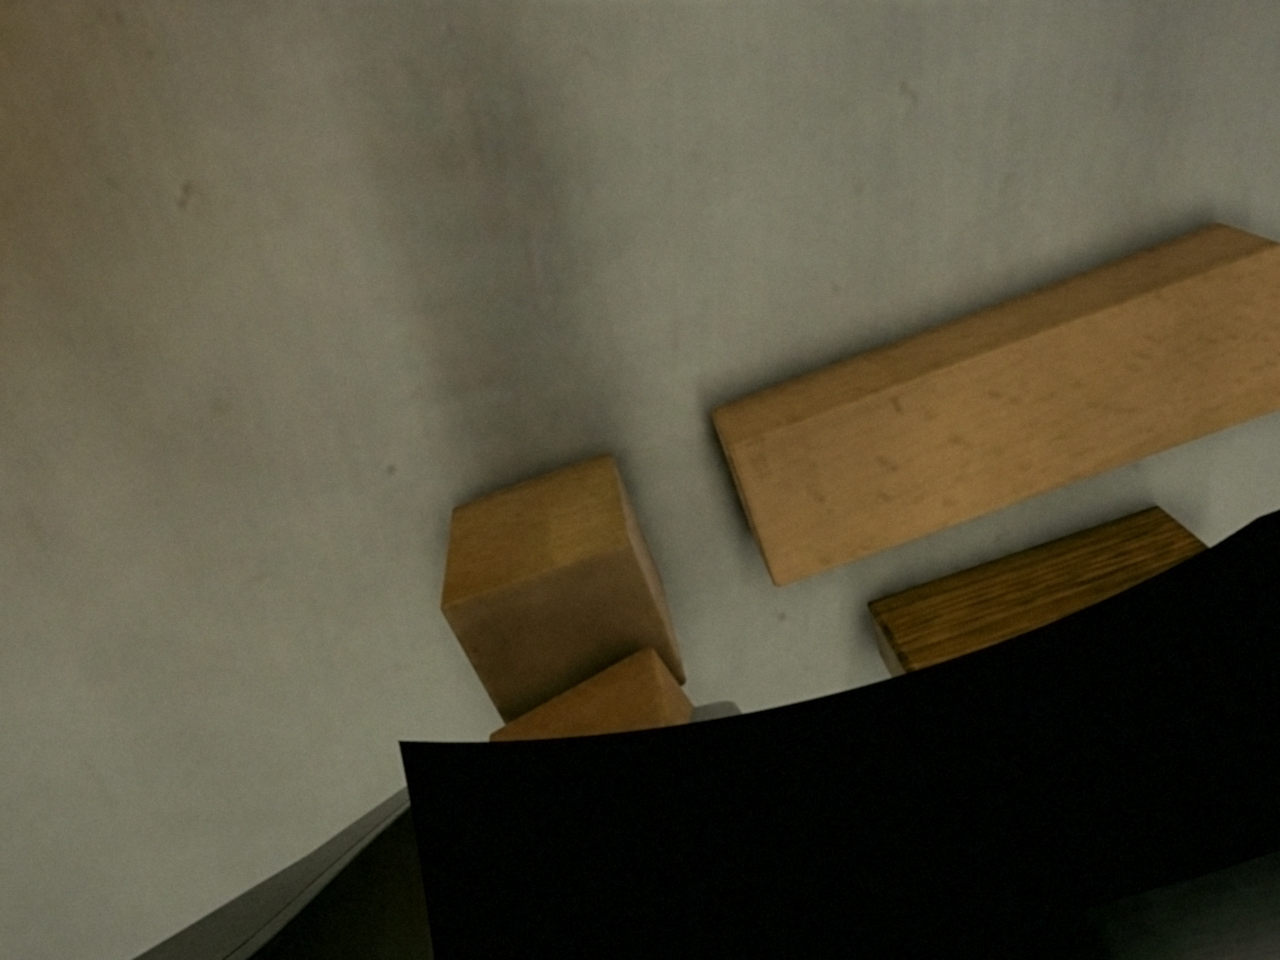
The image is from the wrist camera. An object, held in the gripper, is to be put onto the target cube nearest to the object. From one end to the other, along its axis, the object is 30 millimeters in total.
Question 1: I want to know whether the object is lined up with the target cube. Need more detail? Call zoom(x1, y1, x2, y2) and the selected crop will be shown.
zoom(390, 430, 910, 950)
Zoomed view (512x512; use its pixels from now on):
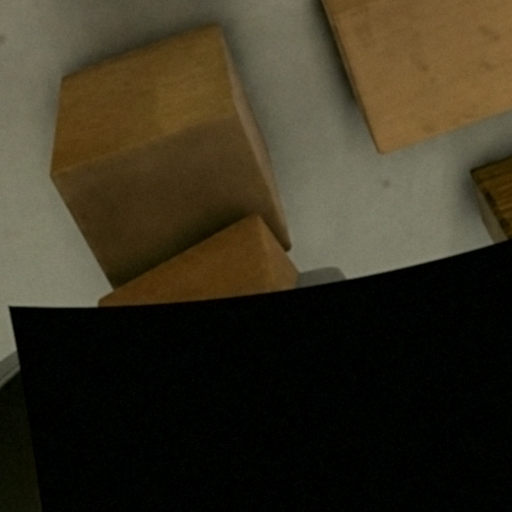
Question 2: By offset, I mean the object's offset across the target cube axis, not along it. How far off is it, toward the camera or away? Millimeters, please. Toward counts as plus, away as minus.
-19.1 mm
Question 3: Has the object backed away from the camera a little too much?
Yes
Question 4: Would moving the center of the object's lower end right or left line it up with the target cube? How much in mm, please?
left, 5.7 mm
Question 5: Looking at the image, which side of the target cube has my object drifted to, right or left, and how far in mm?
Right, 5.7 mm
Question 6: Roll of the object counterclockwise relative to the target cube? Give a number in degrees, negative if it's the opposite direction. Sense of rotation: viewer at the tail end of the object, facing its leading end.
11.1
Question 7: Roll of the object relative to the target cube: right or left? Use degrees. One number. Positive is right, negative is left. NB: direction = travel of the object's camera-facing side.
-11.1
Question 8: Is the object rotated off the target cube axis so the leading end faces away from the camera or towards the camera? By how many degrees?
away, 4.3°
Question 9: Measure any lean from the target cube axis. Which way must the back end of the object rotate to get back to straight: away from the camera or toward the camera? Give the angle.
Away from the camera, 4.3°
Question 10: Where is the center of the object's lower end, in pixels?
(222, 315)
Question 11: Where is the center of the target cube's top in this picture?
(176, 216)
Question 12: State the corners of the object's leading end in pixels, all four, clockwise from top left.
(95, 298), (256, 208), (343, 331), (192, 411)
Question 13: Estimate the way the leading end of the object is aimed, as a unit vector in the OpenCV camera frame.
[-0.11, -0.40, 0.91]
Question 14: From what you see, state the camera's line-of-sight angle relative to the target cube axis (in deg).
38.7°
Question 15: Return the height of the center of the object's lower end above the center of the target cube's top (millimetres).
3.0 mm
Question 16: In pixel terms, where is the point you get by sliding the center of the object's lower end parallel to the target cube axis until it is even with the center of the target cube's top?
(221, 302)
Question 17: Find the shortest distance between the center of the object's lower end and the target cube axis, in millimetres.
19.9 mm
